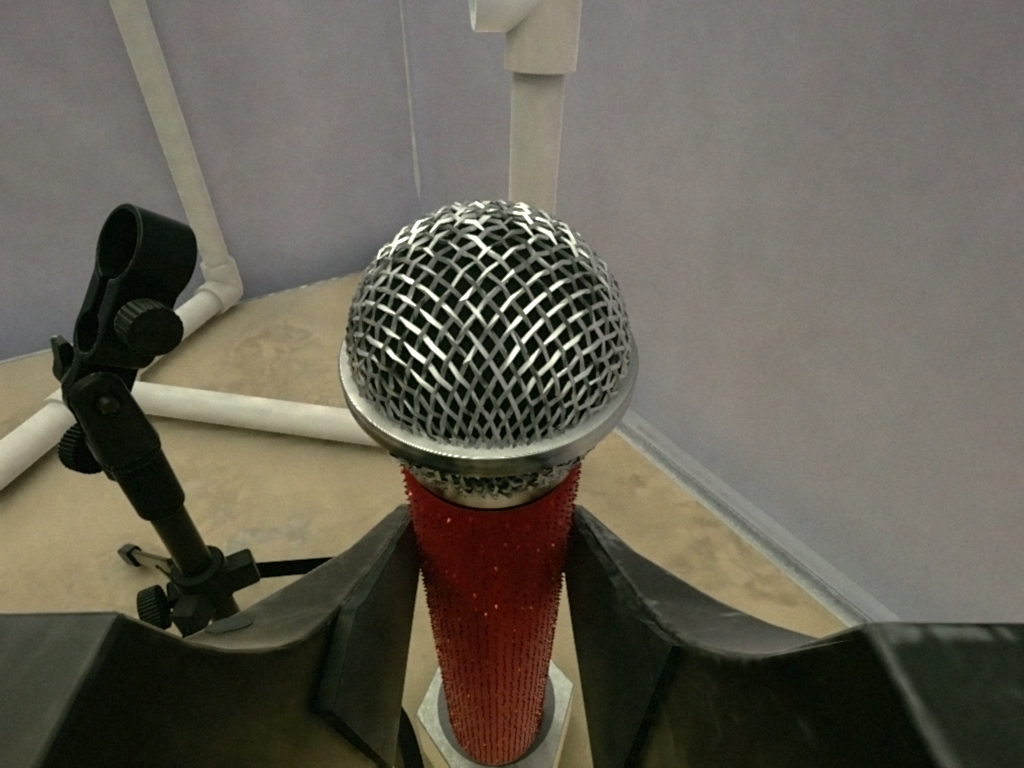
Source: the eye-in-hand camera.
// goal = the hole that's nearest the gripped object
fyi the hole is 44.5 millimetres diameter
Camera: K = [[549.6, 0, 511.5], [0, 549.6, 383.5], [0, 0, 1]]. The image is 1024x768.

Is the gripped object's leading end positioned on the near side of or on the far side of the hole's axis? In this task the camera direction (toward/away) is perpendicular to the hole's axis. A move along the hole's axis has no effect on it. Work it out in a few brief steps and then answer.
Leading end at (495, 714), hole at (496, 699)
Gap along the axis ≈ 3.3 mm
Pushed straight in, it lands at (495, 717)
Its miss has a component of 18.2 px to the near side
Scale that way ≈ 2.41 px/mm
Offset = 18.2 / 2.41 = 7.6 mm
Answer: near side
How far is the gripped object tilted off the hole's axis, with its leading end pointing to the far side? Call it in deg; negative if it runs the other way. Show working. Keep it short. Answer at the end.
If it were straight, the gripped object would be seen about 22° from end-on
It's seen about 16° from end-on
Its top leans 22 - 16 = 6° to the near side, so its leading end points to the far side
Answer: 6
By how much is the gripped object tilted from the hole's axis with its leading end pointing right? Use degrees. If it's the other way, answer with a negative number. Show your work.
Leading end at (495, 714)
50 mm back along its center line: (495, 672)
If it were straight, that would be at (493, 657)
The difference has a component of 1.0 px right
At about 2.65 px/mm, that's 1.0 / 2.65 = 0.4 mm
Its top leans asin(0.4 / 50) = 0° that way
Answer: 0
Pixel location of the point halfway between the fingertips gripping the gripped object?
(493, 498)
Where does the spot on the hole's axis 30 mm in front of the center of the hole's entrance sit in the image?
(495, 666)
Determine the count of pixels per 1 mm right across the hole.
2.2
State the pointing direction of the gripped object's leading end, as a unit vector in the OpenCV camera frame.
[-0.02, 0.73, 0.69]
